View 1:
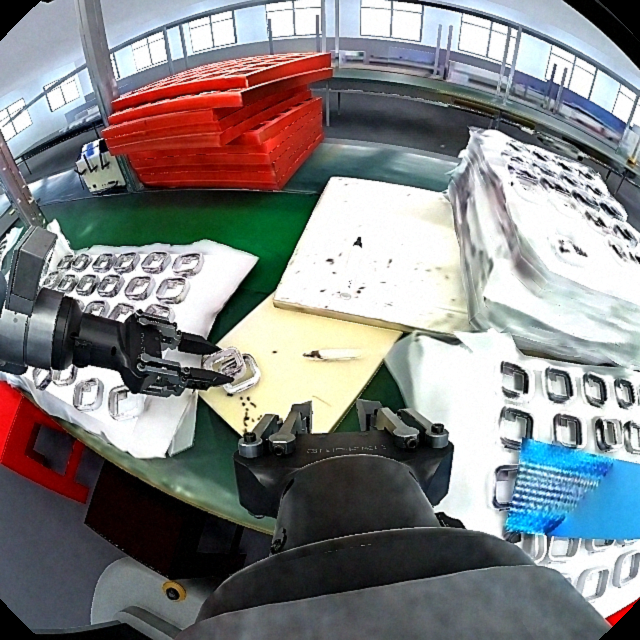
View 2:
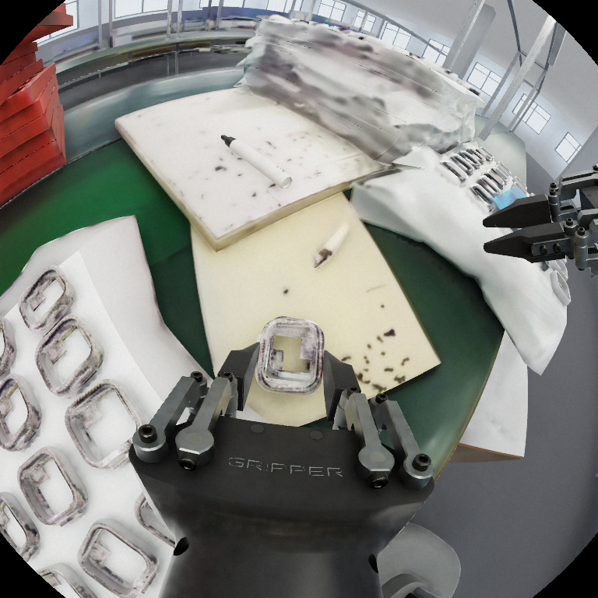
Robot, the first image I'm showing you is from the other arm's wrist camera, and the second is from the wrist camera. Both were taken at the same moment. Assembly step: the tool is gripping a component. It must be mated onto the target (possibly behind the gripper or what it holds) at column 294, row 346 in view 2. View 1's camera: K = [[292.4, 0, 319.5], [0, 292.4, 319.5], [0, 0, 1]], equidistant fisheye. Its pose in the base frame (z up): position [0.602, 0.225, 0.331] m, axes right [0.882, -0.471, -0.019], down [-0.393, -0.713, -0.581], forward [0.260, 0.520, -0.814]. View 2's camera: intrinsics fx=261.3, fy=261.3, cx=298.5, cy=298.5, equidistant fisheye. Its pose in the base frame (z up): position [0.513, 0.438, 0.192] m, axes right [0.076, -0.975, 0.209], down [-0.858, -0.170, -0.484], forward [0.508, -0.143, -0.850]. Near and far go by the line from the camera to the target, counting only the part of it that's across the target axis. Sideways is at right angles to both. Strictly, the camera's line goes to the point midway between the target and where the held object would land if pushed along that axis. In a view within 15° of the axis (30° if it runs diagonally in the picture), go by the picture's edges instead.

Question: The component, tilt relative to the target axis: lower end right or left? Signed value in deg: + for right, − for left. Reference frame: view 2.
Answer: +6
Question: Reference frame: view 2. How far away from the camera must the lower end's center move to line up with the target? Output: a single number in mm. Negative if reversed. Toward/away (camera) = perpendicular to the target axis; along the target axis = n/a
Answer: +12.9
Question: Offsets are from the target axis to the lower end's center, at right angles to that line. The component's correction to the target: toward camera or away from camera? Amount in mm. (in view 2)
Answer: Away from camera, 12.9 mm.
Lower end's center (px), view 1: (225, 368)
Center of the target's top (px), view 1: (237, 370)
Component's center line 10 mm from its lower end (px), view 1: (222, 364)
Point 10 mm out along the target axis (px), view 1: (235, 367)
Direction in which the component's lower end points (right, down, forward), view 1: [0.09, 0.66, 0.75]
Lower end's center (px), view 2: (290, 358)
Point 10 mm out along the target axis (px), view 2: (297, 342)
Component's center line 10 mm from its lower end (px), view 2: (291, 354)
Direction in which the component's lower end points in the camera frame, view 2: [-0.09, 0.49, 0.87]
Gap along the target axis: 10.0 mm
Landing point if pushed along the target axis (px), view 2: (287, 362)
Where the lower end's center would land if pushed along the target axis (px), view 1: (227, 372)
